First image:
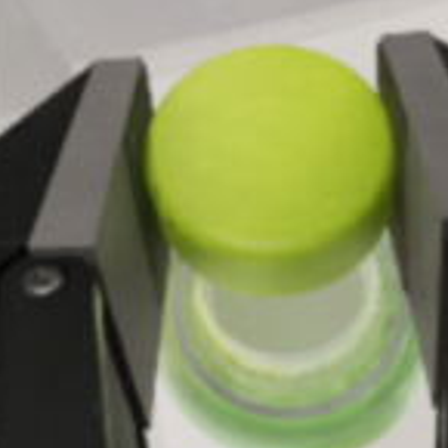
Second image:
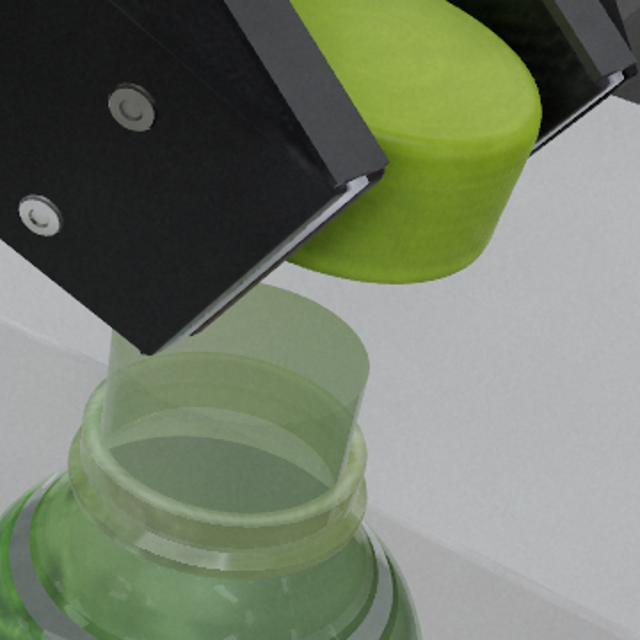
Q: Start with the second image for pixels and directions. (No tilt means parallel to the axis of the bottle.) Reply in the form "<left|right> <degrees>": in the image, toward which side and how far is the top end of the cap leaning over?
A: right 8
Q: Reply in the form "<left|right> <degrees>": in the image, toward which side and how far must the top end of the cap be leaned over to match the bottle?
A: left 8
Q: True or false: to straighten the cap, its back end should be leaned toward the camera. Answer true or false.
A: false
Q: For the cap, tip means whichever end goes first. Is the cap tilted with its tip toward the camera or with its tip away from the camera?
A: It's tilted 5° with its tip away from the camera.
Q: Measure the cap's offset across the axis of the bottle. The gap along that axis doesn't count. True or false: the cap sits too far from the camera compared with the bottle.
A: False
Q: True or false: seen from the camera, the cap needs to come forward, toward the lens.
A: False
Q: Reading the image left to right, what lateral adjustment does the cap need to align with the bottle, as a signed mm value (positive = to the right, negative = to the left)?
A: -4.9 mm
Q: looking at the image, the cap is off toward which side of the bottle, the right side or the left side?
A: the right side
